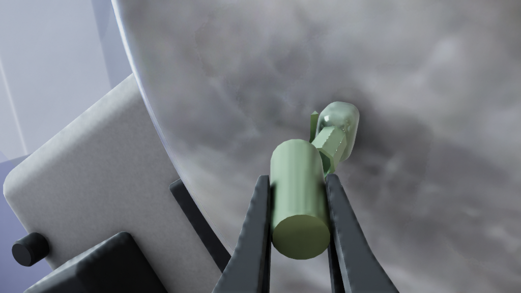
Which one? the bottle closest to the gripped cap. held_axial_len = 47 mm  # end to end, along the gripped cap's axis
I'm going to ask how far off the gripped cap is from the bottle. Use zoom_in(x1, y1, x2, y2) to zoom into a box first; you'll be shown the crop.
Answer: zoom_in(190, 100, 340, 250)
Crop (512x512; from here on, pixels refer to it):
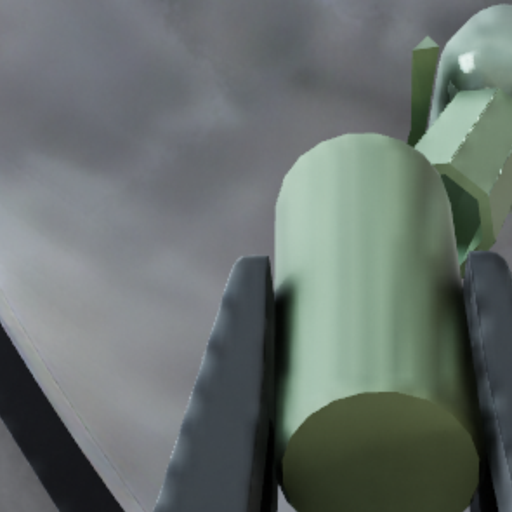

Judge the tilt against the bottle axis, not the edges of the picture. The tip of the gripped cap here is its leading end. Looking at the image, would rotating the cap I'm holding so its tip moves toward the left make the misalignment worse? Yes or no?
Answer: Yes

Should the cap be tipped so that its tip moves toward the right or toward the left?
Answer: Its tip should move toward the right.

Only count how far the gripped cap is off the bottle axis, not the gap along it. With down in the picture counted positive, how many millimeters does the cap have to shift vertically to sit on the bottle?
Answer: 3.4 mm

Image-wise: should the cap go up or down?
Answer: Down

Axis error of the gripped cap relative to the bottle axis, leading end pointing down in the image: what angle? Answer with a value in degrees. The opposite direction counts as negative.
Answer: -10

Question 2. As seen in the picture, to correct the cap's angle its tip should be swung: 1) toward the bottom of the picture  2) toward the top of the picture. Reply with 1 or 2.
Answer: 1
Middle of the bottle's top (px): (431, 223)
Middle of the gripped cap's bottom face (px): (362, 209)
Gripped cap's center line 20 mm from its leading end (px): (368, 301)
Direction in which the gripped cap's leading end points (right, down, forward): [0.05, -0.45, 0.89]
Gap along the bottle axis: 0.0075 m
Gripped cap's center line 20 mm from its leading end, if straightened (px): (317, 266)
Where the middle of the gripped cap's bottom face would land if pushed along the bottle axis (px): (376, 191)
